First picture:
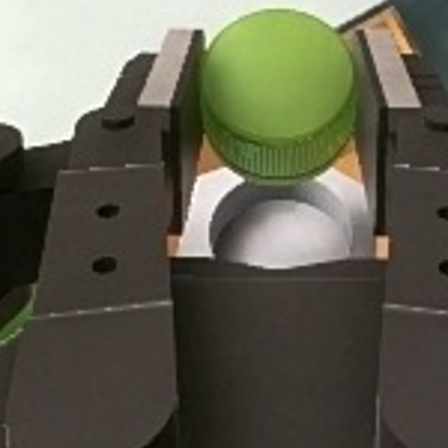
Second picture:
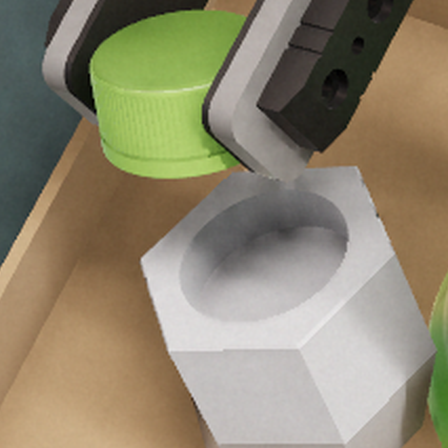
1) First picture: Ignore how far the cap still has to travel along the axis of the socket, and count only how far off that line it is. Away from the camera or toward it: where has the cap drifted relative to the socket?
Away from it

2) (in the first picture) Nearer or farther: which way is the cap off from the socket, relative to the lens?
Farther

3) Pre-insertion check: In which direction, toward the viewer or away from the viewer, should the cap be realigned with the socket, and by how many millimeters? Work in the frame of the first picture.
Toward the viewer, 1.9 mm

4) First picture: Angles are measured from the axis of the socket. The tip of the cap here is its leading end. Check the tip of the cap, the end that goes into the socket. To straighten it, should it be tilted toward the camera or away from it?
Toward the camera
